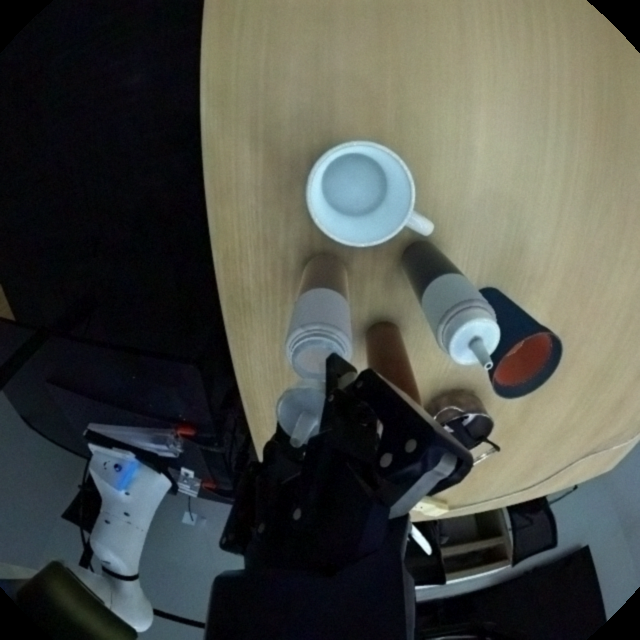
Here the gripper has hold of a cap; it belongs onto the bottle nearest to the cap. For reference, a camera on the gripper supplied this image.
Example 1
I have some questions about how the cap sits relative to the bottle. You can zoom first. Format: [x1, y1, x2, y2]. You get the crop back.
[220, 270, 420, 470]
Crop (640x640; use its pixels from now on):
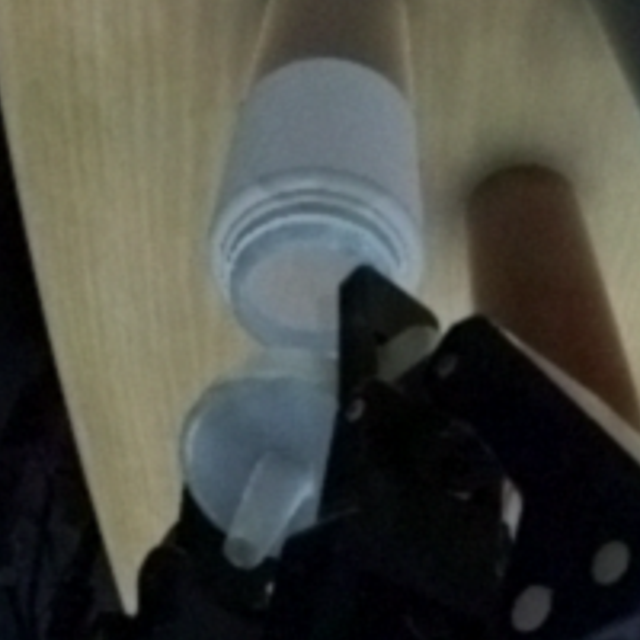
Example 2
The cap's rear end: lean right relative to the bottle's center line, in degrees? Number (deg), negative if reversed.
-13
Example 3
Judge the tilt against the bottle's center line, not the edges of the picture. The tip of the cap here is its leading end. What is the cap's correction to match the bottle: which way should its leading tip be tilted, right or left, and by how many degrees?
Left, 13 degrees
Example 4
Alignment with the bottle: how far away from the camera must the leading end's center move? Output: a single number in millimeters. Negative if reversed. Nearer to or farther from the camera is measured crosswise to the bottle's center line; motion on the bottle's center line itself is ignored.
-3.9
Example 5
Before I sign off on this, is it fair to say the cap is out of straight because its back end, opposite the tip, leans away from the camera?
No
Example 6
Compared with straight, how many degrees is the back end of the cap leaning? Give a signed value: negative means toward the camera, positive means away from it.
-17°
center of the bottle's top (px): (311, 303)
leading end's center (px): (299, 444)
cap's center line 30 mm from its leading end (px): (248, 540)
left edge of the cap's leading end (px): (197, 421)
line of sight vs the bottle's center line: 42°
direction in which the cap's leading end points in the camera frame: [0.25, -0.24, 0.94]
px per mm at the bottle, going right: 4.8
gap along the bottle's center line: 35.1 mm
